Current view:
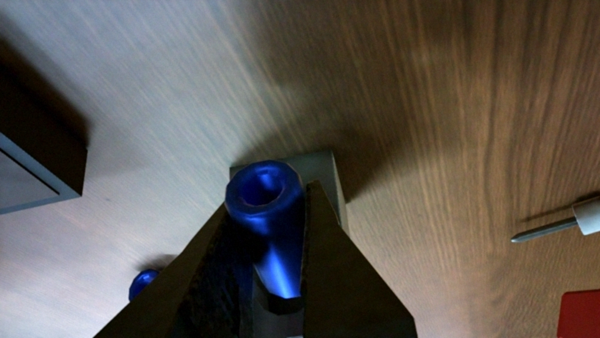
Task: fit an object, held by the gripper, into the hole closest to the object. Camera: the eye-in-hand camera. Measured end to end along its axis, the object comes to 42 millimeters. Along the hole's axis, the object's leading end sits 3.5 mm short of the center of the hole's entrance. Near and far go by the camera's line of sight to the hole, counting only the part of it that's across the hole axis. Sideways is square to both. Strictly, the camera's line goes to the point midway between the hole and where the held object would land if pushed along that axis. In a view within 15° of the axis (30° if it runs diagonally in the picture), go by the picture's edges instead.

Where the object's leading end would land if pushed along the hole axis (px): (296, 274)
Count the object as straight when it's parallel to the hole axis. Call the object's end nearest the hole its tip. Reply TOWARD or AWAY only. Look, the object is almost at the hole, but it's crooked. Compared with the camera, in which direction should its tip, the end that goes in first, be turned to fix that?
AWAY
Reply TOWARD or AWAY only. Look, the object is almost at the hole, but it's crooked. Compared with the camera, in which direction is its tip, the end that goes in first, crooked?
TOWARD
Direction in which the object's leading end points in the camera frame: [0.22, 0.69, 0.69]
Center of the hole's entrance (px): (284, 280)
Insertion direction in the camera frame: [0.18, 0.50, 0.84]
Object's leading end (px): (294, 270)
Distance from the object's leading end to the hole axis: 4.4 mm
